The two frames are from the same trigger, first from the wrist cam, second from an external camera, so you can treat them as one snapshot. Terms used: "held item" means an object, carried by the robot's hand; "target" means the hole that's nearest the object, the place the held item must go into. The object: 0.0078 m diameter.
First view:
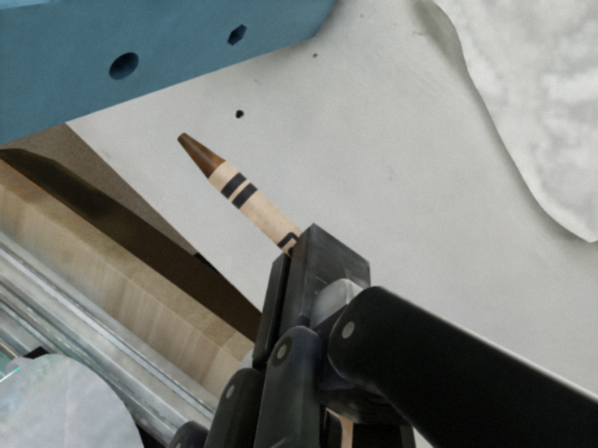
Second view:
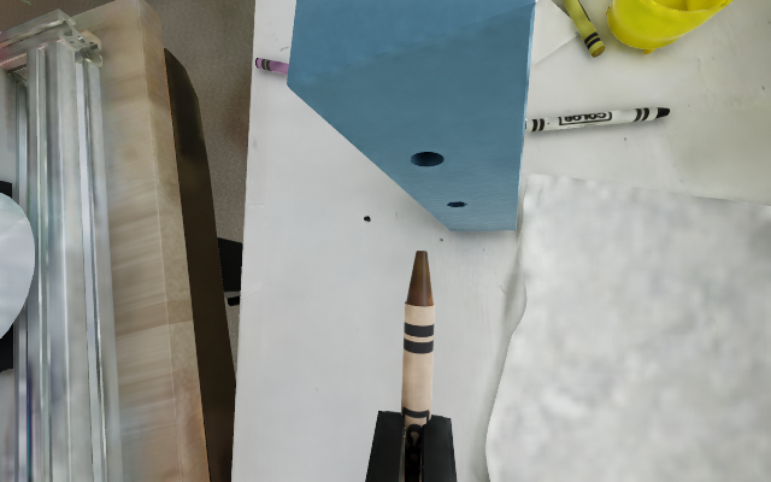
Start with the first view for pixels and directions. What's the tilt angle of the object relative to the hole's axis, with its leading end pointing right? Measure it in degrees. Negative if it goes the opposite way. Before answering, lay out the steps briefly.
Leading end at [180, 136]
30 mm back along its center line: [261, 211]
If it were straight, that would be at [255, 216]
The difference has a component of 8.0 px right
At about 3.67 px/mm, that's 8.0 / 3.67 = 2.2 mm
Its rear end leans asin(2.2 / 30) = 4° that way, so its leading end points left
So: -4

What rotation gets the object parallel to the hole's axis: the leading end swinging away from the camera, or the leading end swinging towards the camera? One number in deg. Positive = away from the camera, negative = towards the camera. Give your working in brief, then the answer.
Leading end at [180, 136]
30 mm back along its center line: [261, 211]
If it were straight, that would be at [255, 216]
The difference has a component of 1.5 px away from the camera
At about 0.47 px/mm, that's 1.5 / 0.47 = 3.2 mm
Its rear end leans asin(3.2 / 30) = 6° that way, so its leading end points towards the camera
So: 6

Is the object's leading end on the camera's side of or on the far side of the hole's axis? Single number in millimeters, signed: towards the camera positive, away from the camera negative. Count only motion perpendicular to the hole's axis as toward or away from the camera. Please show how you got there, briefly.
The first view: leading end at [180, 136], hole at [124, 66]
The second view: leading end at [421, 250], hole at [426, 159]
Let g be the gap along the axis, d the offset away from the first view's camera, and s the offset to the right in the first view
s ≈ -1.6 mm
In the first view it looks 21.3 mm out along the axis: 0.85 g + 0.53 d = 21.3
In the second view it looks -0.4 mm across the axis (right is positive): -0.56 d + 0.83 s = -0.4
Solving: g = 26.1 mm, d = -1.7 mm
So: 1.7

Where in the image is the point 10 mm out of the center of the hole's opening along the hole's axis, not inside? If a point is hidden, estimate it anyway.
[148, 92]

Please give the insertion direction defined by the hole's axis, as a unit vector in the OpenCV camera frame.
[-0.68, -0.73, 0.05]

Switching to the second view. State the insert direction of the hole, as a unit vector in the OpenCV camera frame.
[0.06, -0.99, 0.14]

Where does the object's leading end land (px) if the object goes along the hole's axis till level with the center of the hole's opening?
[425, 156]

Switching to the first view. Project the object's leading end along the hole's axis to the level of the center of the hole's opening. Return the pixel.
[117, 67]

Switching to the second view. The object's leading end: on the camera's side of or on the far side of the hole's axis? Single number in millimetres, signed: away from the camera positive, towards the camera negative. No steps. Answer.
-2.2

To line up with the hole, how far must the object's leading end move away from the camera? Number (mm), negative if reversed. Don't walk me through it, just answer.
2.2

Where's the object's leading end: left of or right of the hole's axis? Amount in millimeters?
Left, 0.4 mm
